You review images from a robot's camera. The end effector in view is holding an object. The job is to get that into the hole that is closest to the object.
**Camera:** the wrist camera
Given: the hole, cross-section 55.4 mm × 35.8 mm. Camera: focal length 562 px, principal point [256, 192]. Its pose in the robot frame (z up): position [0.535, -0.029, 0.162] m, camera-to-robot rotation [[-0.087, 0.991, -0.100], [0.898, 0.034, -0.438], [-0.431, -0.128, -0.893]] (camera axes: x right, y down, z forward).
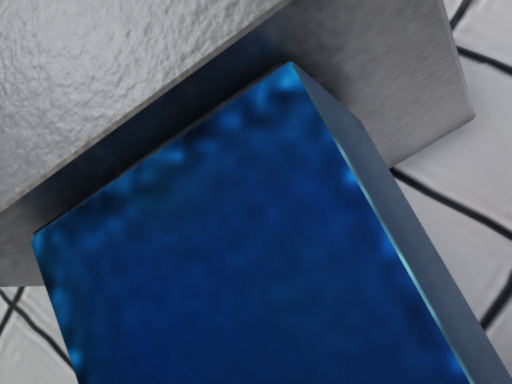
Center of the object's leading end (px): [203, 169]
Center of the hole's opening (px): [203, 171]
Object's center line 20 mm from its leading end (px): [248, 267]
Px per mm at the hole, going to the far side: 2.0
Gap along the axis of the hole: 1.3 mm
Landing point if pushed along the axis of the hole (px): [200, 163]
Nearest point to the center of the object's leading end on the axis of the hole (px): [206, 177]
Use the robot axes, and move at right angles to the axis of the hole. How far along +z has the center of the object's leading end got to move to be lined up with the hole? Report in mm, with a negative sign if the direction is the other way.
-4.0
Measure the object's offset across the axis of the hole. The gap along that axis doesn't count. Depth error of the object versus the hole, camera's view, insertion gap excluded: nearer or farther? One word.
nearer
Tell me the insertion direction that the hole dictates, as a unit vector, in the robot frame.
[-0.85, -0.53, 0.00]
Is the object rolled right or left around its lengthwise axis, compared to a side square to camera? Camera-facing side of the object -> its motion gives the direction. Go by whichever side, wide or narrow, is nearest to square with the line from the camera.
Left
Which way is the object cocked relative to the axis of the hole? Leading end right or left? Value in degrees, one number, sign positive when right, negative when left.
-1
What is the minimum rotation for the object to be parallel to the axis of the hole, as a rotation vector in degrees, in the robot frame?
[0, -1, -1]
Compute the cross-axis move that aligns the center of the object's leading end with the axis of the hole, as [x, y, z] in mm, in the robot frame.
[1.0, -1.6, -4.0]
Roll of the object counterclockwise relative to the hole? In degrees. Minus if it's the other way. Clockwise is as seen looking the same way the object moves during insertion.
-1
